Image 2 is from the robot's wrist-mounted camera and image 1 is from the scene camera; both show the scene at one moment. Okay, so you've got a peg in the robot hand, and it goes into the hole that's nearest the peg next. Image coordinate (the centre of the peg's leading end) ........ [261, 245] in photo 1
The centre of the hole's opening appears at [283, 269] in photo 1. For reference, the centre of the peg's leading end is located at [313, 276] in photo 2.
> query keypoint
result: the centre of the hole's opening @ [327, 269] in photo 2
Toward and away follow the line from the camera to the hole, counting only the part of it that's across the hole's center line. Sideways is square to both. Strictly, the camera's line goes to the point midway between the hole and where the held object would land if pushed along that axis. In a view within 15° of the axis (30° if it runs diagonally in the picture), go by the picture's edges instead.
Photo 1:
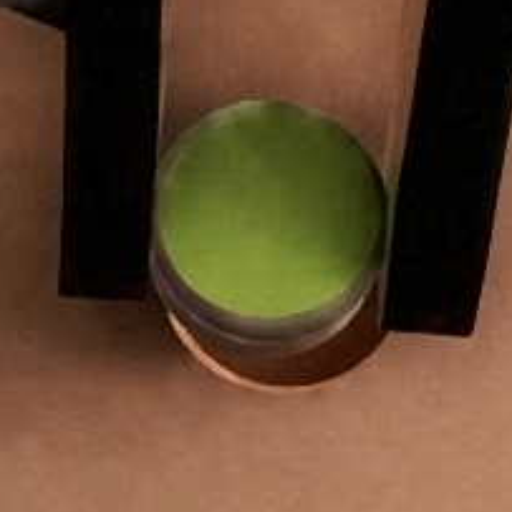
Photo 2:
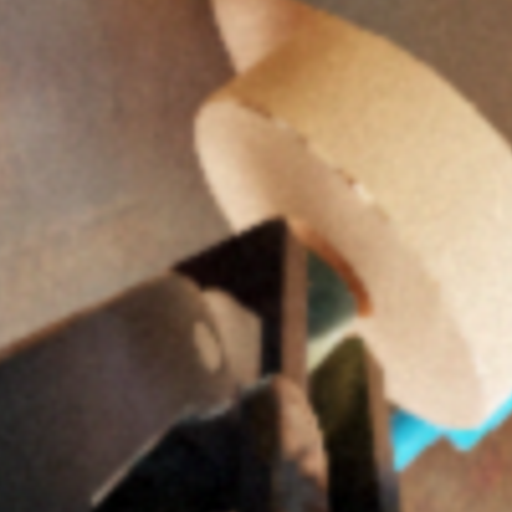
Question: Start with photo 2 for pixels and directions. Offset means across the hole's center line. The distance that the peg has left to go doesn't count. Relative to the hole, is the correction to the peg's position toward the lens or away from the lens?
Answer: Away from the lens
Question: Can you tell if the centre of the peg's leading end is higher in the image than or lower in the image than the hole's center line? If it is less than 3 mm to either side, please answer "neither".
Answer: neither
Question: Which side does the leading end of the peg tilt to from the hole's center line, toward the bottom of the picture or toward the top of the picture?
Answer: Up
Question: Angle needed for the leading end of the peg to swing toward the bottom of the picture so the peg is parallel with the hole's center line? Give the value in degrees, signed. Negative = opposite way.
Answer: +6
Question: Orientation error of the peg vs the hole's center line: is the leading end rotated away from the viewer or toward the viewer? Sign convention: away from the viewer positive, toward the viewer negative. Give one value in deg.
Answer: +4
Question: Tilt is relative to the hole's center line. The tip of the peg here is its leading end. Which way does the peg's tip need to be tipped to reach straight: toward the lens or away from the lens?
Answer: Toward the lens, by 4°.
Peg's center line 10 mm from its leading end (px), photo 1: [265, 231]
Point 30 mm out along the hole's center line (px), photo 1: [271, 274]
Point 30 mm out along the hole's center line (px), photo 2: [180, 397]
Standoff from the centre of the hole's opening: 3.3 mm
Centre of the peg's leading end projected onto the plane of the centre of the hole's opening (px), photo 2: [329, 263]
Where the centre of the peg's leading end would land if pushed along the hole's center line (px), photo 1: [262, 245]
